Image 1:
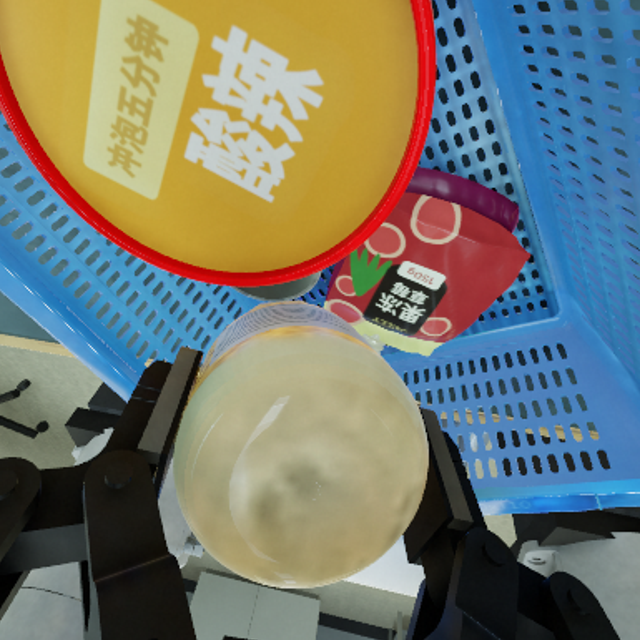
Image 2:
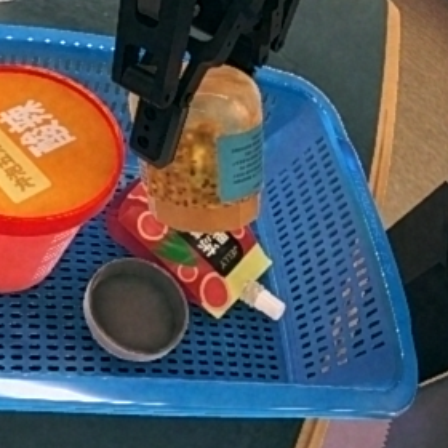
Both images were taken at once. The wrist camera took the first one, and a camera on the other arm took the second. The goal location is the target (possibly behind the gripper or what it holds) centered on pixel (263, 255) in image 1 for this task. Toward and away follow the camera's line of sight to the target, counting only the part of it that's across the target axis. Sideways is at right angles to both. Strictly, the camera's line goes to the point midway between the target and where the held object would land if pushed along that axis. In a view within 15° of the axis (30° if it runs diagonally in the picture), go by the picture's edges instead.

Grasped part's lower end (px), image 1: (286, 374)
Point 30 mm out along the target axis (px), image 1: (247, 288)
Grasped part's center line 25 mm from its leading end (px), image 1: (291, 398)
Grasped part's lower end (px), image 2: (204, 205)
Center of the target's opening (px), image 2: (139, 304)
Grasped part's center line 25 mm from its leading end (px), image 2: (201, 164)
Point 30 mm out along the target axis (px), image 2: (154, 284)
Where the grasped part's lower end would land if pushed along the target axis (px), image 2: (159, 270)
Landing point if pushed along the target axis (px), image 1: (317, 264)
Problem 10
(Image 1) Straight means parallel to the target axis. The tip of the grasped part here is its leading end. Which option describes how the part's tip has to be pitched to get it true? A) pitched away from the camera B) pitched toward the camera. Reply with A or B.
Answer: B
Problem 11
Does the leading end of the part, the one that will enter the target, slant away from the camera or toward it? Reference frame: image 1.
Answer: away
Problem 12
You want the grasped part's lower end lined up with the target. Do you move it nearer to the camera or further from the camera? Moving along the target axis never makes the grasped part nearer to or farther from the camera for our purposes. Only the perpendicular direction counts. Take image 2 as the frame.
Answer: Nearer
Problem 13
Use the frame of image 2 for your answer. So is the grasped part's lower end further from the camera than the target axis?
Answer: Yes
